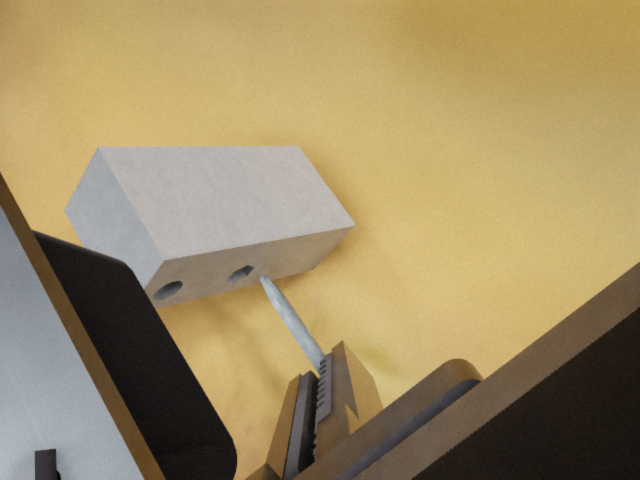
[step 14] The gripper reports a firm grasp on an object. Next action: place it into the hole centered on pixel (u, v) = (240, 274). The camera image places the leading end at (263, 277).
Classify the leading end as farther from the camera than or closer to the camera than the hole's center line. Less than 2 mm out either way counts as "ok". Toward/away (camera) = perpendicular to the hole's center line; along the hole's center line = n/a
Farther

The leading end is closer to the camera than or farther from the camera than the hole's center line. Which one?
Farther

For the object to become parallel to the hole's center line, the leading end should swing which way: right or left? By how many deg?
Right, 1°

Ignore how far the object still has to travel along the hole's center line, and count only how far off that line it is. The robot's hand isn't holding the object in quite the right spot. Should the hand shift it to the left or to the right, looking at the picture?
It should shift it to the left.

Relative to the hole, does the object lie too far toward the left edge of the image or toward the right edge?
It lies too far toward the right edge.

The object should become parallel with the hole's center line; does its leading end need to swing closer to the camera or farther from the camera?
Closer

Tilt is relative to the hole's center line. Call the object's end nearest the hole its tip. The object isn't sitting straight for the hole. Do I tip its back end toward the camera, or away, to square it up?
Away

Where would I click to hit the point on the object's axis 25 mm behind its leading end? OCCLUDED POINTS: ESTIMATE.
(313, 350)

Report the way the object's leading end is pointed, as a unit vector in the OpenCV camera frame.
[-0.55, -0.74, 0.39]

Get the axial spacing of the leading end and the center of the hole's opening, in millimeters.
2 mm

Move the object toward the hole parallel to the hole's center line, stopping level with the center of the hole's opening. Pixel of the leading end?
(260, 273)
